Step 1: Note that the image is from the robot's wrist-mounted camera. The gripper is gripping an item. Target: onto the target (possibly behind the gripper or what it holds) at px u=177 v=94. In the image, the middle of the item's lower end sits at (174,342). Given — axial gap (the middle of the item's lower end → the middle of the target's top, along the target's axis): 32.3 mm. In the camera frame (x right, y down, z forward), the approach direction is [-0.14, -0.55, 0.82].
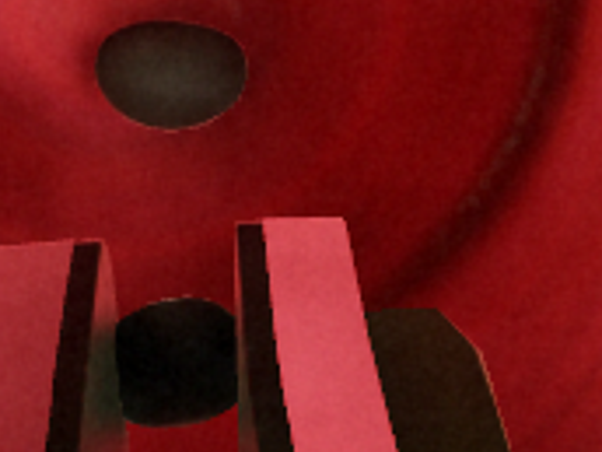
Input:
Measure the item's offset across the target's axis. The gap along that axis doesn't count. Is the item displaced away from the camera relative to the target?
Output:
Yes

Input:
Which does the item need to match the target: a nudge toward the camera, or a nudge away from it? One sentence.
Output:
It needs a nudge toward the camera.

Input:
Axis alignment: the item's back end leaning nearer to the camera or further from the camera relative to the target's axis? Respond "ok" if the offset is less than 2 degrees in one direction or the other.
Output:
further

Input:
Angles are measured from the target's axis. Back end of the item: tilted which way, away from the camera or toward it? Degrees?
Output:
Away from the camera, 9°

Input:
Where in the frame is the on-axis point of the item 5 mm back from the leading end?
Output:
(180,395)

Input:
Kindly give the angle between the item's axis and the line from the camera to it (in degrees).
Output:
42 degrees

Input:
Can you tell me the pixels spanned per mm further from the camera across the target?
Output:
11.4

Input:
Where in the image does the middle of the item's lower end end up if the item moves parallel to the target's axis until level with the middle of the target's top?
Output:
(148,121)

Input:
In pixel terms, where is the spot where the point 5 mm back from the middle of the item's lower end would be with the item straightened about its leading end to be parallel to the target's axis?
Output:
(180,386)
